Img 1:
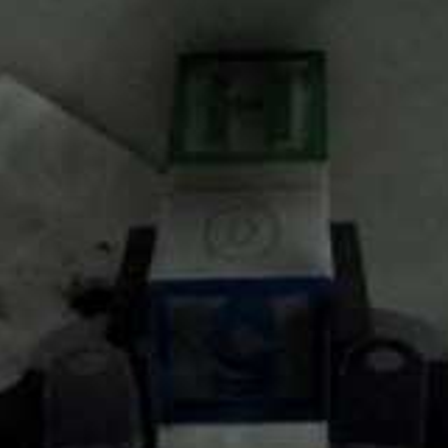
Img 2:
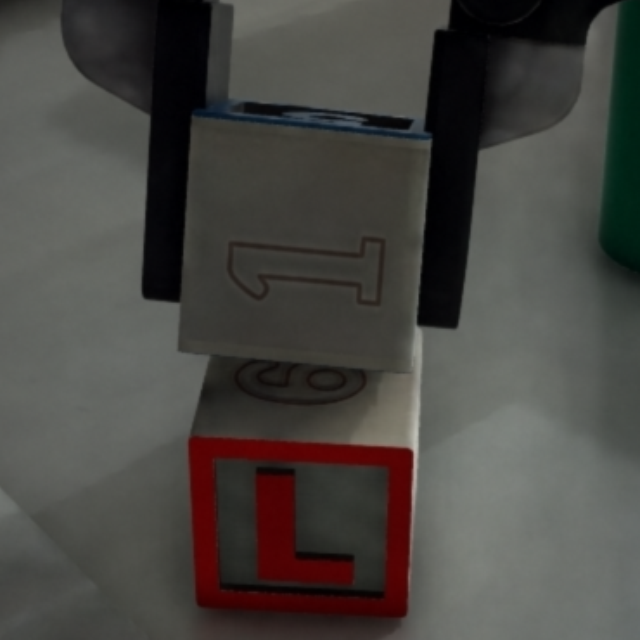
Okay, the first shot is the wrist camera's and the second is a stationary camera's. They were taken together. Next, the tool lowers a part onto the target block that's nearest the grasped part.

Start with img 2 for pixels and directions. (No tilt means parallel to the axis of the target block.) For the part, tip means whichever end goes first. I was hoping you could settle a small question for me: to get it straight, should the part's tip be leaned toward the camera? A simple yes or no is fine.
No
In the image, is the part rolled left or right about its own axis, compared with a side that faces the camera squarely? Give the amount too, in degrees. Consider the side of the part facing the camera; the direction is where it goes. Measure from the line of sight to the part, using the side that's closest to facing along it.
Left, 4°
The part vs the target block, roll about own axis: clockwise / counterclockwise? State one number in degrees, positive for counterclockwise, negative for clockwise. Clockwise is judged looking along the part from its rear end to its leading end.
-1
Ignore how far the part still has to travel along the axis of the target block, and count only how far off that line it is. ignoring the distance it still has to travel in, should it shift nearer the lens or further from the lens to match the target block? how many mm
further from the lens, 3.3 mm
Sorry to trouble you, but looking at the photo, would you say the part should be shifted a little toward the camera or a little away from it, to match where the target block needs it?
away
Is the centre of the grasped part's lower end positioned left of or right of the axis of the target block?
Left
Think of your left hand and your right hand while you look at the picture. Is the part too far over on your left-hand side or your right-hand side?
It's too far over on the left-hand side.
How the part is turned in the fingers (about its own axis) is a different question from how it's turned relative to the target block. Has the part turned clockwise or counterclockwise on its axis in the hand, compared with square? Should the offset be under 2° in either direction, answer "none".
none
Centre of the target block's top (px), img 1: [250, 217]
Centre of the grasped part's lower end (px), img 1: [246, 262]
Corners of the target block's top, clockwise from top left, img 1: [164, 165], [328, 163], [328, 264], [182, 265]
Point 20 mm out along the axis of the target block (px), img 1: [246, 305]
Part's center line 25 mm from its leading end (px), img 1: [244, 341]
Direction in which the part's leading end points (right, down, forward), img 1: [0.08, -0.53, 0.85]
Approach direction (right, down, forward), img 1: [0.08, -0.81, 0.59]
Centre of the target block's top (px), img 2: [311, 378]
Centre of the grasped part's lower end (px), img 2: [304, 341]
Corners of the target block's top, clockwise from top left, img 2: [217, 314], [423, 325], [414, 448], [186, 436]
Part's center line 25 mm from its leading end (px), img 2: [319, 151]
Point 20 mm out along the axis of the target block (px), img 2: [311, 250]
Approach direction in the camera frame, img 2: [-0.07, 0.83, 0.56]
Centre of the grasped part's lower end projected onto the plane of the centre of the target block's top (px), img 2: [304, 391]
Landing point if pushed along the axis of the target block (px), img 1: [248, 228]
